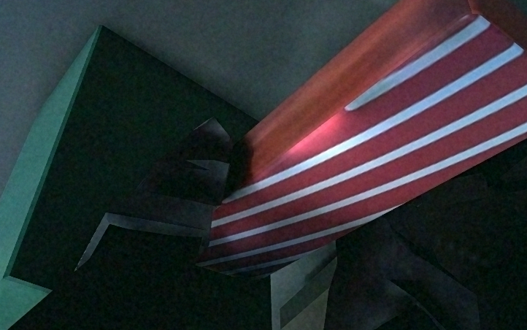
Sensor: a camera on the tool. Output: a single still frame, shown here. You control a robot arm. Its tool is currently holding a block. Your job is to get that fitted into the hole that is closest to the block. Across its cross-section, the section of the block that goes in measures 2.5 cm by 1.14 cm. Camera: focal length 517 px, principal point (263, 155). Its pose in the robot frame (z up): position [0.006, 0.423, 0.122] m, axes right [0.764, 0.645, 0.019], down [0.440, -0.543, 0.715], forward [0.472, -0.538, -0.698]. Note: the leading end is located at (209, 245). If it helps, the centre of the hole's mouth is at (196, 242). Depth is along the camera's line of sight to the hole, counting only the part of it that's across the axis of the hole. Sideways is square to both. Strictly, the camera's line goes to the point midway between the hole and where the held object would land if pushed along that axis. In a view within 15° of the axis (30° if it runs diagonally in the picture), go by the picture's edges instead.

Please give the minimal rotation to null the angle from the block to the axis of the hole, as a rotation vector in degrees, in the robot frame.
[-8, 0, -4]
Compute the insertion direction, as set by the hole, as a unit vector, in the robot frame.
[0.00, -1.00, 0.00]
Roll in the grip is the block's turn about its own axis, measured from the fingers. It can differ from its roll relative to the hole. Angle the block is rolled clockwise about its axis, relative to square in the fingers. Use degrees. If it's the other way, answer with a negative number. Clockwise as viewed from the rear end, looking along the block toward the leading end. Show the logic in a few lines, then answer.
Across its leading end, its midline runs from (158, 229) to (255, 261)
Square in the fingers, that would run from (160, 222) to (254, 267)
So it's rolled about 8° counterclockwise
Final answer: -8
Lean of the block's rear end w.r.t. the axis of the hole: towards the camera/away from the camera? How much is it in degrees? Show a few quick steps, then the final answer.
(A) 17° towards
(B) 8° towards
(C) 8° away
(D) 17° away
Leading end at (209, 245)
50 mm back along its center line: (374, 133)
If it were straight, that would be at (383, 113)
The difference has a component of 15.9 px towards the camera
At about 2.19 px/mm, that's 15.9 / 2.19 = 7.3 mm
Its rear end leans asin(7.3 / 50) = 8° that way, so its leading end points away from the camera
Final answer: B
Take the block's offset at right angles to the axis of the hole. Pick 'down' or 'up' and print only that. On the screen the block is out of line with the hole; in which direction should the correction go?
up
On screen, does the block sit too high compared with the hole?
No
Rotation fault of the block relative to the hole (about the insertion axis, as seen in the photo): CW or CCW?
CCW
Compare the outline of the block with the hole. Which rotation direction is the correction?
Clockwise
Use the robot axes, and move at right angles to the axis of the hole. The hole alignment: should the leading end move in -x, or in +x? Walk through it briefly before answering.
Move down in the image ≈ -2.5 mm, along [0.78, 0.00, 0.62]
Move away from the camera ≈ 0.3 mm, along [0.62, 0.00, -0.78]
x: -2.5 × 0.78 + 0.3 × 0.62 = -1.8 mm
Final answer: -x
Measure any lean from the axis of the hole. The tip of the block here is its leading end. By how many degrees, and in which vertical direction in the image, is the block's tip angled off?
2° up
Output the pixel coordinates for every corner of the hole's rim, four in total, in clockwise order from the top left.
(143, 187), (247, 236), (247, 295), (131, 248)
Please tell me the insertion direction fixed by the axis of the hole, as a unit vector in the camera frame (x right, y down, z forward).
[-0.65, 0.54, 0.54]
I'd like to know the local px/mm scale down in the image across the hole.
4.4
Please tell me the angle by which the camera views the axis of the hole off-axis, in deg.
46°
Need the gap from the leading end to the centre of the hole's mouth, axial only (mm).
2.8 mm
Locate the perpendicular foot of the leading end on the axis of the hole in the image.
(203, 236)
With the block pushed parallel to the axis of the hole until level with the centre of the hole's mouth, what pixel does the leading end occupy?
(202, 251)
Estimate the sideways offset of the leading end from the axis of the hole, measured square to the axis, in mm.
2.5 mm
